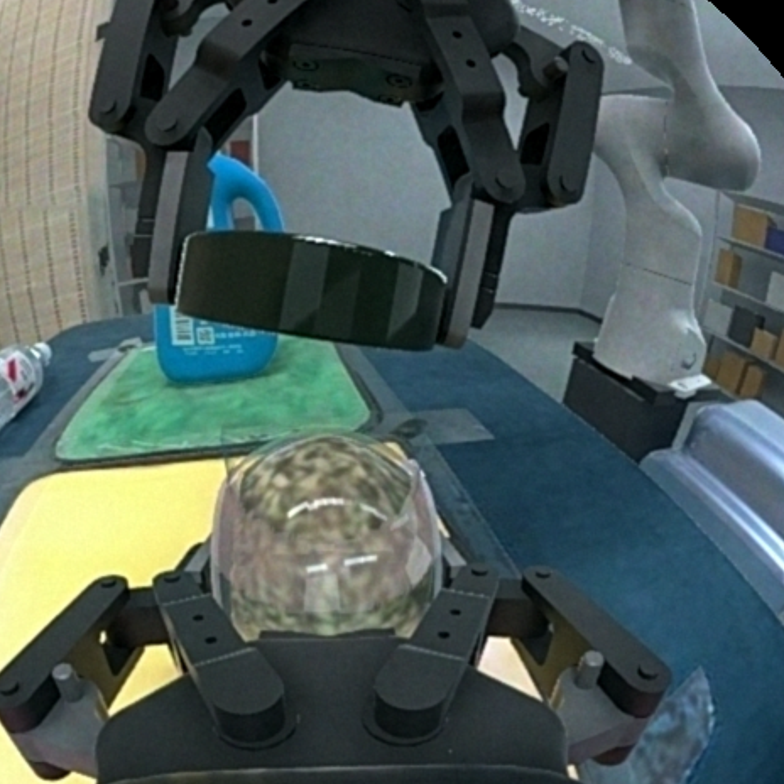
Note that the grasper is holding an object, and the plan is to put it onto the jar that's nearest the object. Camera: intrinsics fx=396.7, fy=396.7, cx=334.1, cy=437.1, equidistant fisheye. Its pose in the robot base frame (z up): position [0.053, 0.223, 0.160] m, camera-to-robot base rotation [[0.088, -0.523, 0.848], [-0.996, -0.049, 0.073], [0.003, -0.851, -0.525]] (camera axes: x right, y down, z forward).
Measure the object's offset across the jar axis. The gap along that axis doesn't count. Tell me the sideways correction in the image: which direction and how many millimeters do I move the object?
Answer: Right, 4.4 mm
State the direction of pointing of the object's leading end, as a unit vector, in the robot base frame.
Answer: [-0.21, 0.15, -0.97]
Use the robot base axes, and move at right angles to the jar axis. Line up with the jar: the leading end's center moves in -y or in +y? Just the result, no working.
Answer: -y
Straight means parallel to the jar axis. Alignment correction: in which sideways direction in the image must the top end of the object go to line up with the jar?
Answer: Left
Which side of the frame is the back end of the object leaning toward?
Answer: Right
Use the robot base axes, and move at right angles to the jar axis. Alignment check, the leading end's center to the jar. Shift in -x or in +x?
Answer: +x
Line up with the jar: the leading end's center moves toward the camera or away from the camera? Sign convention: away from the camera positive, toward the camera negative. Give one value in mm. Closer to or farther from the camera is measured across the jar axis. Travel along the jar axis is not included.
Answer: 2.3
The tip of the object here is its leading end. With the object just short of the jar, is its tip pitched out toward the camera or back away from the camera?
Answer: Out toward the camera
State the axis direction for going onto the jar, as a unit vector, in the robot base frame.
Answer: [0.00, 0.00, -1.00]
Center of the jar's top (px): (323, 453)
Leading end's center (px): (305, 324)
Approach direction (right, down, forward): [0.00, 0.85, 0.53]
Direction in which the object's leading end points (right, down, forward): [-0.17, 0.93, 0.34]
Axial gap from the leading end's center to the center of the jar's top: 40.6 mm
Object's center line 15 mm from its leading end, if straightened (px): (303, 266)
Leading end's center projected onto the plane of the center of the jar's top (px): (309, 458)
